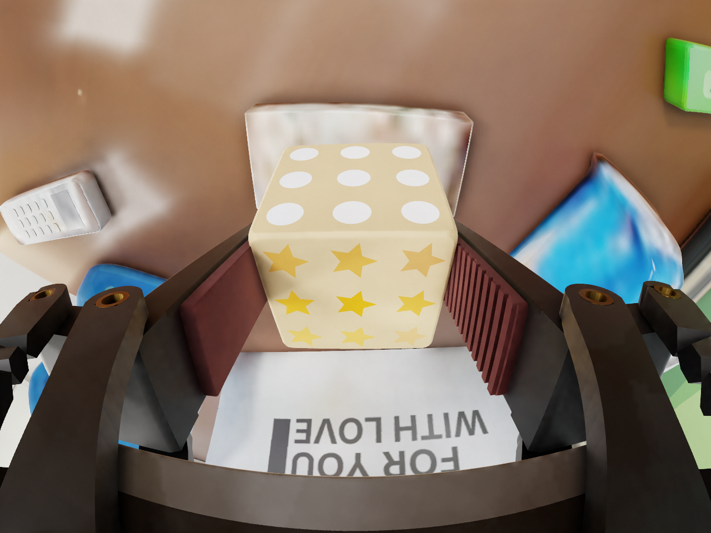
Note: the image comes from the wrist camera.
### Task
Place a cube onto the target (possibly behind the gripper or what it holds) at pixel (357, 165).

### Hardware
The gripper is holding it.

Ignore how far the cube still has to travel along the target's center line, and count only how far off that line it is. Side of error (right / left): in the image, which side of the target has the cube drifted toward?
Right
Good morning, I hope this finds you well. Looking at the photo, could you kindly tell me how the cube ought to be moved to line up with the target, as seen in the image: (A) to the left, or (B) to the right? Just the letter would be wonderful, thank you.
A
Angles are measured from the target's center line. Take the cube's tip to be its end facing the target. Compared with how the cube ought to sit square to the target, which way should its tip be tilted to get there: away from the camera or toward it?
Away from the camera
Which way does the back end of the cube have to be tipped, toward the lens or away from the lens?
Toward the lens
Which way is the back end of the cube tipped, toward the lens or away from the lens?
Away from the lens
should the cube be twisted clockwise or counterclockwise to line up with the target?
clockwise
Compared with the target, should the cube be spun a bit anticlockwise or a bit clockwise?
clockwise
